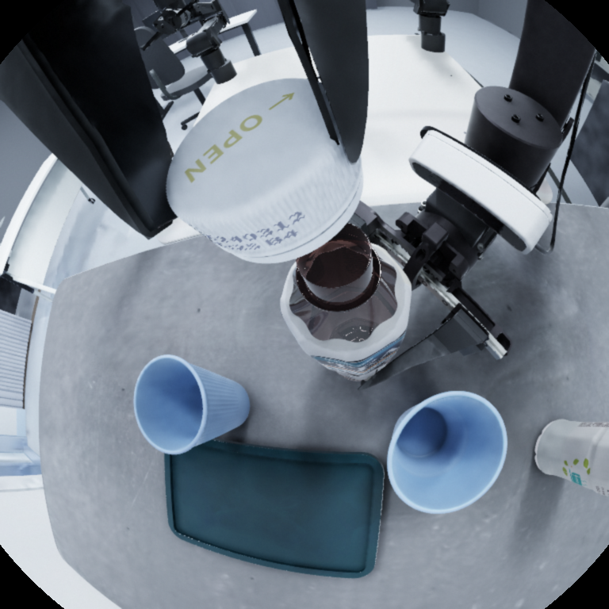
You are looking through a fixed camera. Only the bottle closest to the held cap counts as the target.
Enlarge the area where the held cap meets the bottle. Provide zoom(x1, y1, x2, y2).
zoom(160, 50, 470, 360)
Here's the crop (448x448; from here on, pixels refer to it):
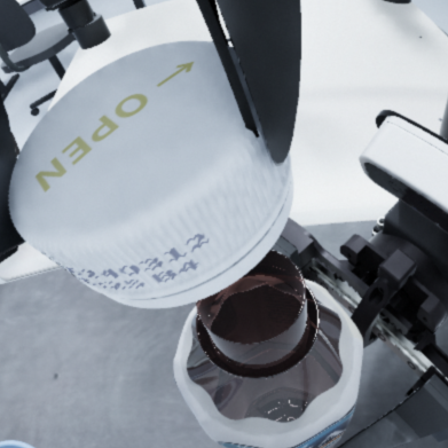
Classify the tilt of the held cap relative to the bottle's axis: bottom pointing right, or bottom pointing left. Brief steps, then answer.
Bottom at (176, 200)
10 mm back along its center line: (139, 150)
If it were straight, that would be at (148, 142)
The difference has a component of 10.8 px left
At about 9.26 px/mm, that's 10.8 / 9.26 = 1.2 mm
Its rear end leans asin(1.2 / 10) = 7° that way, so its bottom points right
Final answer: right
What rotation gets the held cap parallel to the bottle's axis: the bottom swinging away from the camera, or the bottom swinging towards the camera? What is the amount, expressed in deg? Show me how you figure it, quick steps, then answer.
Bottom at (176, 200)
10 mm back along its center line: (139, 150)
If it were straight, that would be at (148, 142)
The difference has a component of 3.3 px towards the camera
At about 4.92 px/mm, that's 3.3 / 4.92 = 0.7 mm
Its rear end leans asin(0.7 / 10) = 4° that way, so its bottom points away from the camera
Final answer: towards, 4°
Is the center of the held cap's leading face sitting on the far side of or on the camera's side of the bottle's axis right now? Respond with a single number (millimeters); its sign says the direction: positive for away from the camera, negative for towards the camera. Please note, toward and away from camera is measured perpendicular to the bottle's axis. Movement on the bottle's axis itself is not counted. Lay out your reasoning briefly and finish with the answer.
Bottom at (176, 200), bottle at (249, 291)
Gap along the axis ≈ 38.0 mm
Pushed straight on, it lands at (231, 323)
Its miss has a component of 24.5 px towards the camera
Scale that way ≈ 4.11 px/mm
Offset = 24.5 / 4.11 = 6.0 mm
Final answer: -6.0
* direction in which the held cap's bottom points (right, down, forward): [0.32, 0.21, 0.92]
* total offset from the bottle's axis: 8.5 mm
